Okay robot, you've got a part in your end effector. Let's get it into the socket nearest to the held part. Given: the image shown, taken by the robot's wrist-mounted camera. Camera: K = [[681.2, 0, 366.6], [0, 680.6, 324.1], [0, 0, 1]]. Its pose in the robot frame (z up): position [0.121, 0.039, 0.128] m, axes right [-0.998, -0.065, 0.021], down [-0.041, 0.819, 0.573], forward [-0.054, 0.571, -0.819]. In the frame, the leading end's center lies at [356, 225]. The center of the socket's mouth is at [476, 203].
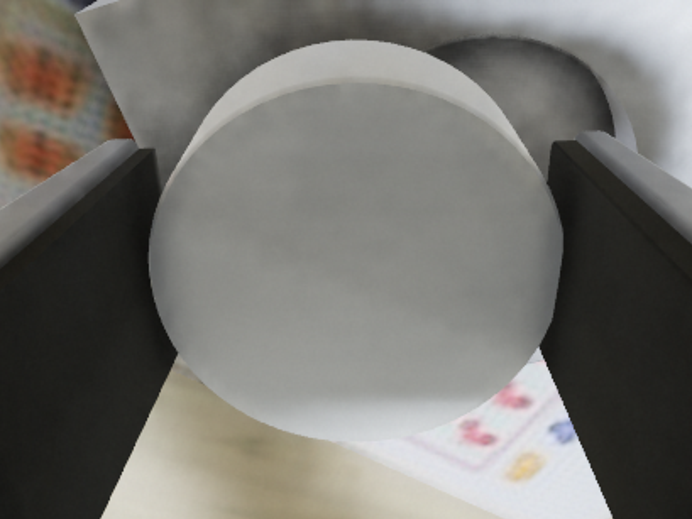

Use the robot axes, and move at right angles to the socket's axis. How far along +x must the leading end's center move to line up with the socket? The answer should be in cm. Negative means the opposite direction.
-2.09
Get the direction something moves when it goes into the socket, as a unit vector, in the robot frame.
[0.00, 0.00, -1.00]
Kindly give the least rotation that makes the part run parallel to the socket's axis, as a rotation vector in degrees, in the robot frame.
[-1, 0, 0]
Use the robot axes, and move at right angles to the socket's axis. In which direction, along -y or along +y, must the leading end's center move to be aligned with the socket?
+y
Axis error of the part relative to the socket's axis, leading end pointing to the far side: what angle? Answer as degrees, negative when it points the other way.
1
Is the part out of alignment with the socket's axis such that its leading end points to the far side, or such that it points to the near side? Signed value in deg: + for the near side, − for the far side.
-1
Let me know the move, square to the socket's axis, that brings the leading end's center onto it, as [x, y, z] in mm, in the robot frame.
[-20.9, 2.2, 0.0]
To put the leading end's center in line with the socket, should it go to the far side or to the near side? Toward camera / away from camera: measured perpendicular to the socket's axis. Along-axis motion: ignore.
far side
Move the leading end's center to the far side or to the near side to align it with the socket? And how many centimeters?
far side, 0.80 cm
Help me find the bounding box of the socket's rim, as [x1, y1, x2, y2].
[318, 34, 637, 332]
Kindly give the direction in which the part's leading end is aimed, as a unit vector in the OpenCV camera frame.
[-0.02, -0.55, 0.83]
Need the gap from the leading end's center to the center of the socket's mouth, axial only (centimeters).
1.51 cm
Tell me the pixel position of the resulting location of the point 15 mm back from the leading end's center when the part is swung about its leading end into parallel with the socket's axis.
[357, 277]
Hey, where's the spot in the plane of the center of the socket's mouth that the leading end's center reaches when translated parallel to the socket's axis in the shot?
[356, 184]
